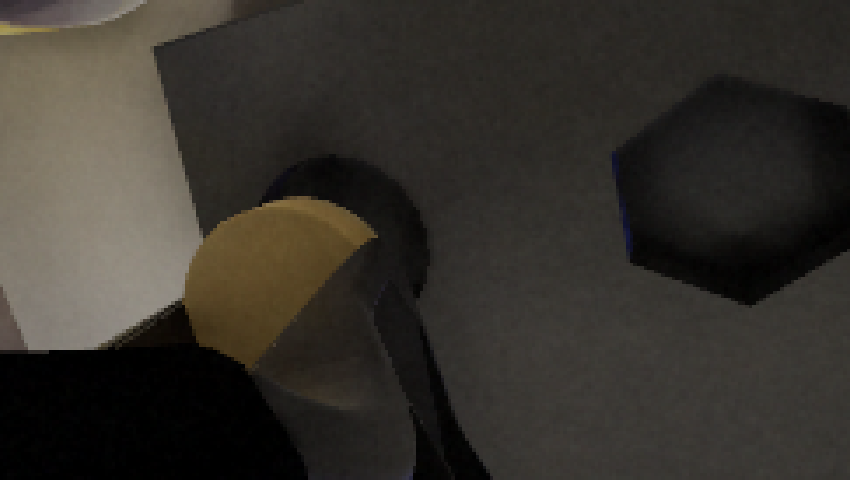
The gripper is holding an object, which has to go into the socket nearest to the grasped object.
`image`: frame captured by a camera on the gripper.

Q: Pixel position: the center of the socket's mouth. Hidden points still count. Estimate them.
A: [336, 249]

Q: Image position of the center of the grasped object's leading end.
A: [303, 292]

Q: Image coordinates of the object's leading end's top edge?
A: [309, 197]

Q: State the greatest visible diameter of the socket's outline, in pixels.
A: 188 px

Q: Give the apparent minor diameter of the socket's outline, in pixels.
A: 167 px

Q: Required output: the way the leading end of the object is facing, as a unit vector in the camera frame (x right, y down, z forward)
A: [0.36, -0.18, 0.91]

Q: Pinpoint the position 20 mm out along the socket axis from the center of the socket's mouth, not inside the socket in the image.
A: [287, 283]

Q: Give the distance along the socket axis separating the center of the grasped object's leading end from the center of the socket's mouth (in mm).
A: 12.3 mm

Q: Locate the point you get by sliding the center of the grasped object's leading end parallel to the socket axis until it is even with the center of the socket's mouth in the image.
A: [332, 271]

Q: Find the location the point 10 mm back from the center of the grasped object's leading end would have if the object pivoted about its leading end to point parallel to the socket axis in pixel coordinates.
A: [277, 312]

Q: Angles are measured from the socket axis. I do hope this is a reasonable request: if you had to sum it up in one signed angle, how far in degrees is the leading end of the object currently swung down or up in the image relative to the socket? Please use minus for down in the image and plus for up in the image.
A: -7°

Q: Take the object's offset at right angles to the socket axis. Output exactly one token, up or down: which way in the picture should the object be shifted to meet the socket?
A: up

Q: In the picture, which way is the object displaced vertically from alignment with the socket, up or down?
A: Down

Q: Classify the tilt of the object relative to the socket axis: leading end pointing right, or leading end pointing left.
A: Left

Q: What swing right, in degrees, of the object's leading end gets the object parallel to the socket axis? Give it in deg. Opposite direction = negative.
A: +7

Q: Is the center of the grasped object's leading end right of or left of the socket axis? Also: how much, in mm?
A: Left, 0.6 mm
